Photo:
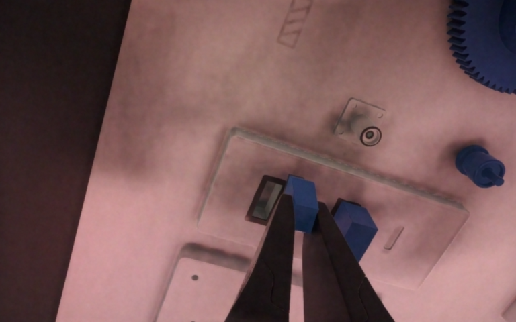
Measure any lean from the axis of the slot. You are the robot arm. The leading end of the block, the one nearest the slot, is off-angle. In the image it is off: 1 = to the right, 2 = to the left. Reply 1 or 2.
2
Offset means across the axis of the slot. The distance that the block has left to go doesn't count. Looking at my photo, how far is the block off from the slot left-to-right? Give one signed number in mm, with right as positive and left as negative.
+10.2 mm
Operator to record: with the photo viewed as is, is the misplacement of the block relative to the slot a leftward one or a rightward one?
Rightward
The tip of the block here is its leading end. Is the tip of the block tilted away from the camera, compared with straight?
Yes
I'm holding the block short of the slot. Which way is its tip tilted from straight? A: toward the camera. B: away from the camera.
B
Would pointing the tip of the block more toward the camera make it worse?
No
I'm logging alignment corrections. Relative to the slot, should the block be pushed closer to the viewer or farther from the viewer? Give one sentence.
It should be pushed farther from the viewer.
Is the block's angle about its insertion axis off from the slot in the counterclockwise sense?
Yes.
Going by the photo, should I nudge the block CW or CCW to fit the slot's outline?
Nudge it 5° CW.
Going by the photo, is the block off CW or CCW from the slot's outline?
It's off 5° CCW.
